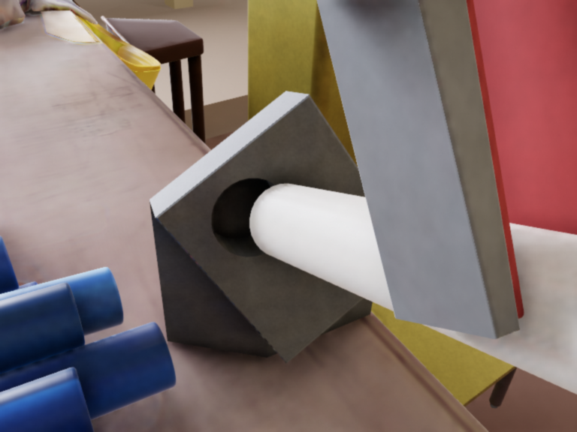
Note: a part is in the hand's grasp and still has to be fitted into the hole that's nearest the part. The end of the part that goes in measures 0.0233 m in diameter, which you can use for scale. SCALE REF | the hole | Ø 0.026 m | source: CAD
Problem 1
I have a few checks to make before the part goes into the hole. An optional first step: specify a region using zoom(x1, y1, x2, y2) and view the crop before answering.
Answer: zoom(170, 50, 430, 310)
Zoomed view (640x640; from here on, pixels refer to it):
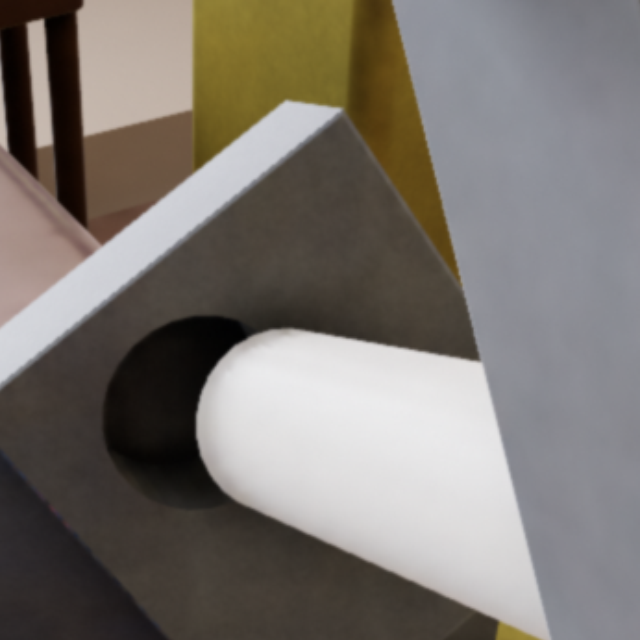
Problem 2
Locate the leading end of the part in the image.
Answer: (276, 418)
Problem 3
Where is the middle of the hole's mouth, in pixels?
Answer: (202, 414)
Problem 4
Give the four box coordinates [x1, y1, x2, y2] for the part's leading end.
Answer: [193, 328, 355, 508]
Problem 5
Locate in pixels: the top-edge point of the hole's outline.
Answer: (200, 315)
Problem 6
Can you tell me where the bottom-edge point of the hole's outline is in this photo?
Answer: (204, 509)
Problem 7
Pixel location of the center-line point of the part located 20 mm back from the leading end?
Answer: (356, 443)
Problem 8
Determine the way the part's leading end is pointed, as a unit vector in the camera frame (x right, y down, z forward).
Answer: [-0.47, -0.14, 0.87]
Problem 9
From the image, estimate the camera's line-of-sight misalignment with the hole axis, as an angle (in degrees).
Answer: 21 deg
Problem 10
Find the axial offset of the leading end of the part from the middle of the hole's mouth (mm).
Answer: 6 mm
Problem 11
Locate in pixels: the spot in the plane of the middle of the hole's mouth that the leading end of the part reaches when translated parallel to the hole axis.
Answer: (264, 407)
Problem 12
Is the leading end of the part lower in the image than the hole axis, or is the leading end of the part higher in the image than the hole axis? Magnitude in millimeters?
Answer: 0 mm
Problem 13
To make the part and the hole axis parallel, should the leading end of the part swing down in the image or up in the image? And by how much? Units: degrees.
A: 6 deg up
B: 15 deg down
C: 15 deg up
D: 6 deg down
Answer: A
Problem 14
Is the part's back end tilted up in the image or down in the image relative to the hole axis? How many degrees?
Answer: Up, 6 deg
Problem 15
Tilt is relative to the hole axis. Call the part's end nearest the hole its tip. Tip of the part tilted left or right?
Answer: Left
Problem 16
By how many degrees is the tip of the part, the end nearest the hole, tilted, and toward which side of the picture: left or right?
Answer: 10° to the left
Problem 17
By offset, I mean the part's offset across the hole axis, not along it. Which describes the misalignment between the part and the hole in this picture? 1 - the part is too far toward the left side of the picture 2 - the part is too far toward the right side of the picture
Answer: 2
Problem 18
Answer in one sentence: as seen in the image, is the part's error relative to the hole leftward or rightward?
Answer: Its error is rightward.
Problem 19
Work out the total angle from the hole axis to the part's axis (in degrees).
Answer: 12 deg
